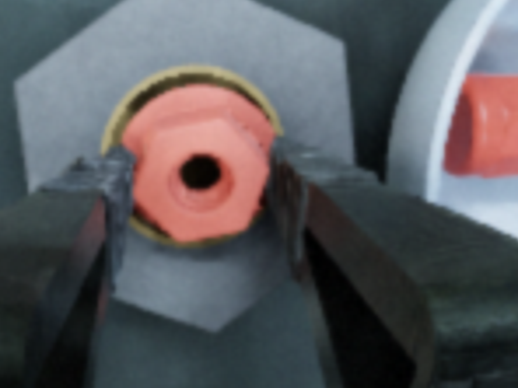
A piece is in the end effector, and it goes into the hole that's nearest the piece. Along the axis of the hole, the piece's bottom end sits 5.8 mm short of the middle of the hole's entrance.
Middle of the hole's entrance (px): [194, 158]
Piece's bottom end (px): [199, 162]
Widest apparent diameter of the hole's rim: 171 px
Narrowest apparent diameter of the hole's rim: 165 px
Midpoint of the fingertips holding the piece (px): [200, 155]
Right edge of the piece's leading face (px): [279, 163]
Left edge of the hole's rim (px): [108, 159]
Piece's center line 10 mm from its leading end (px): [200, 178]
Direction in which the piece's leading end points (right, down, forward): [0.01, -0.16, 0.99]
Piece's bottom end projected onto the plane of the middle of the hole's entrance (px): [195, 157]
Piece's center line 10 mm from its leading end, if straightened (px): [206, 171]
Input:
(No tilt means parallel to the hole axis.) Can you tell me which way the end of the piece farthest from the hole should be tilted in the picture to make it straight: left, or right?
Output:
Right
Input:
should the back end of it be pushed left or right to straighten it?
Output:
right
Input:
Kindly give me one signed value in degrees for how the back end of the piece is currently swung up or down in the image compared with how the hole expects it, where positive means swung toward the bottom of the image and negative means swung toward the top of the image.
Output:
+9°
